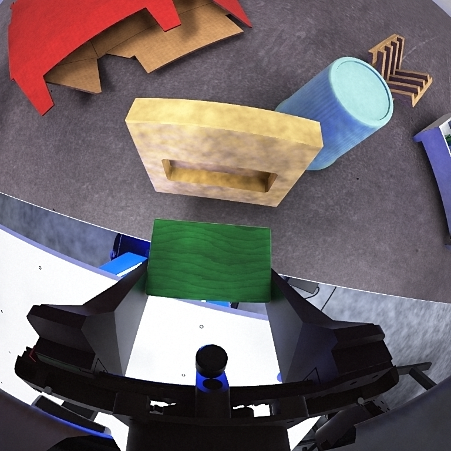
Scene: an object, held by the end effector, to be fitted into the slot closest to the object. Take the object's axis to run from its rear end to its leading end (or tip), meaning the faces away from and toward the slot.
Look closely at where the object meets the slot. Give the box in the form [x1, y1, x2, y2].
[130, 120, 340, 330]
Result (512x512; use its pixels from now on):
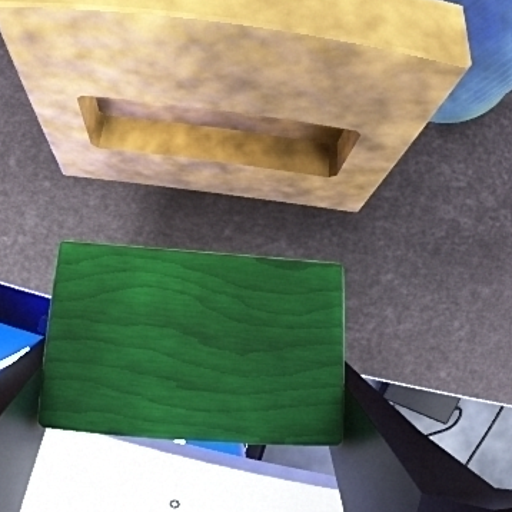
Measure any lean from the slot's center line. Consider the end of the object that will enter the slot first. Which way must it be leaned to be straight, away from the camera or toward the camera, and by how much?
Toward the camera, 2°
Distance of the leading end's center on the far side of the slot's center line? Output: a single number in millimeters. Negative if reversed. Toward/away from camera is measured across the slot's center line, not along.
+9.2
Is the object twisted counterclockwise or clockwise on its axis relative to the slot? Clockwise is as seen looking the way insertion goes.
Clockwise
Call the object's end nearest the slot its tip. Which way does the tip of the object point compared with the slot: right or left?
Left
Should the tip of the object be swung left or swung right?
It should be swung right.
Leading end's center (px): (200, 266)
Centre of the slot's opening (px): (216, 137)
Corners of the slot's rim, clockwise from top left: (75, 94), (362, 131), (335, 178), (91, 147)
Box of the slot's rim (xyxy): [75, 94, 362, 178]
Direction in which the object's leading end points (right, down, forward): [0.05, -0.94, 0.33]
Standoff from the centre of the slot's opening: 34.0 mm
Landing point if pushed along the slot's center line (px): (215, 153)
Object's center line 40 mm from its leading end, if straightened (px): (181, 416)
